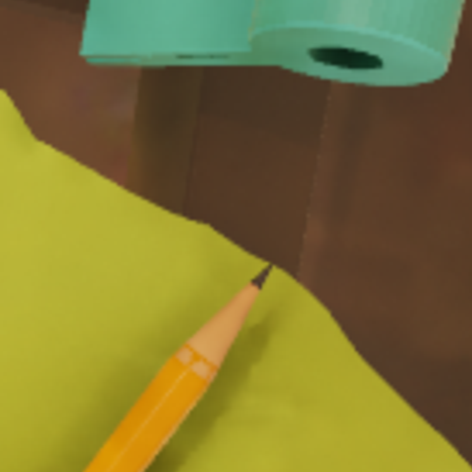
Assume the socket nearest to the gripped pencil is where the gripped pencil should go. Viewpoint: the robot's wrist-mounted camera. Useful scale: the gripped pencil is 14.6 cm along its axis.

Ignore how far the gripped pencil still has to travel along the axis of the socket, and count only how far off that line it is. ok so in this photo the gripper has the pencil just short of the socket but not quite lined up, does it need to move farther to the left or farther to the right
farther to the right
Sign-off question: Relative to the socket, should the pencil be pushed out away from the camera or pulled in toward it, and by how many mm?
In toward the camera, 2.7 mm
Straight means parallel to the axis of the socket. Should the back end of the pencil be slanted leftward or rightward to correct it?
It should be slanted rightward.
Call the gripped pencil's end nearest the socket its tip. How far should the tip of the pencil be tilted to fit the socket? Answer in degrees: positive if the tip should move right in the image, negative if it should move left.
-26°
